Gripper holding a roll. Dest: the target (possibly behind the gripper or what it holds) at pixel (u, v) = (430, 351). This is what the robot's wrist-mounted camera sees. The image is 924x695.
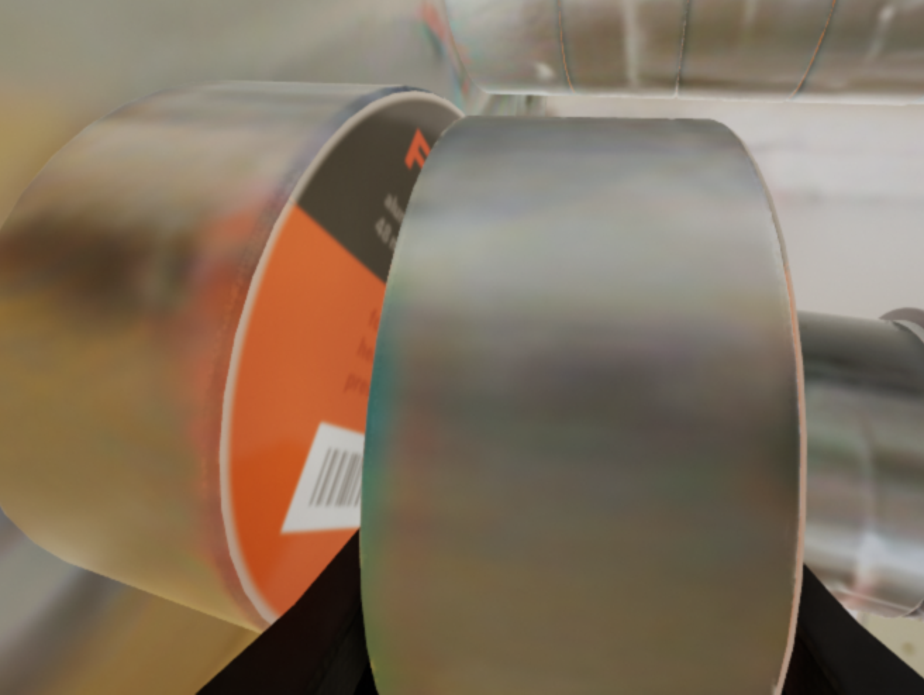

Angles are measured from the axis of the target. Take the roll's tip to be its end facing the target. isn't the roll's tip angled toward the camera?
yes
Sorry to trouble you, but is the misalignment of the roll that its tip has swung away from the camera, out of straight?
No
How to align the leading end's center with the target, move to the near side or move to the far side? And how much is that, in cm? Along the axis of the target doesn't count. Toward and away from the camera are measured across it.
Far side, 0.04 cm
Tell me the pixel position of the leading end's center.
(469, 386)
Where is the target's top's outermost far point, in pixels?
(497, 368)
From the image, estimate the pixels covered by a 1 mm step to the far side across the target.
1.6
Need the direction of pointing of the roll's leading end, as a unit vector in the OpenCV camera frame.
[-0.99, -0.05, 0.09]
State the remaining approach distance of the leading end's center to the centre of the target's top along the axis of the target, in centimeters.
1.26 cm
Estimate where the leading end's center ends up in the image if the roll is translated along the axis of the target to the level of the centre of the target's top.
(424, 377)
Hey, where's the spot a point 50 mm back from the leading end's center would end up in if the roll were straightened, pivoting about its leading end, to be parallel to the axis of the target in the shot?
(675, 425)
